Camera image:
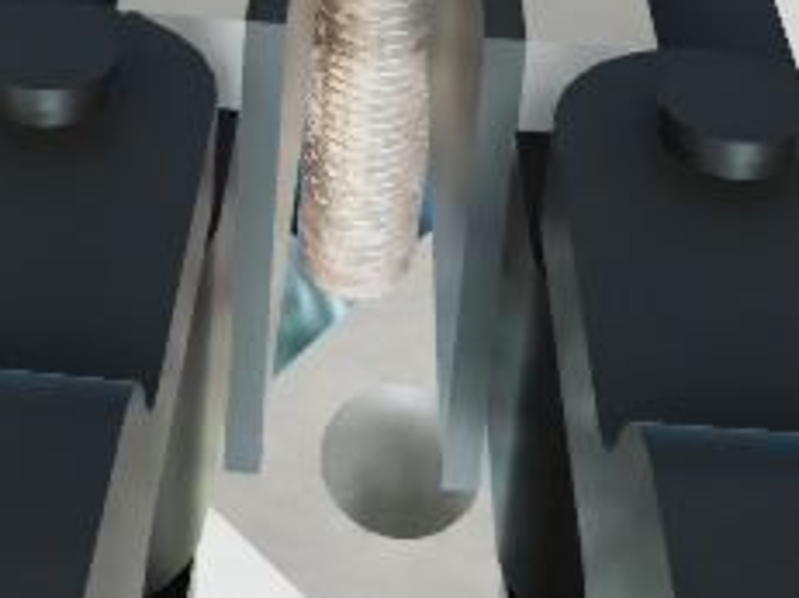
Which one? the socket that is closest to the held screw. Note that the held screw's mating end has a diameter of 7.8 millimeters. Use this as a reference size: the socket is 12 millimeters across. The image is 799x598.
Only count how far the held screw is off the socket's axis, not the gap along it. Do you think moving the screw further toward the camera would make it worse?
No

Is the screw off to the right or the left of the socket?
It's off to the left.

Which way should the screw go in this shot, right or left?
It should go right.

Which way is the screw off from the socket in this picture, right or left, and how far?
Left, 5.0 mm
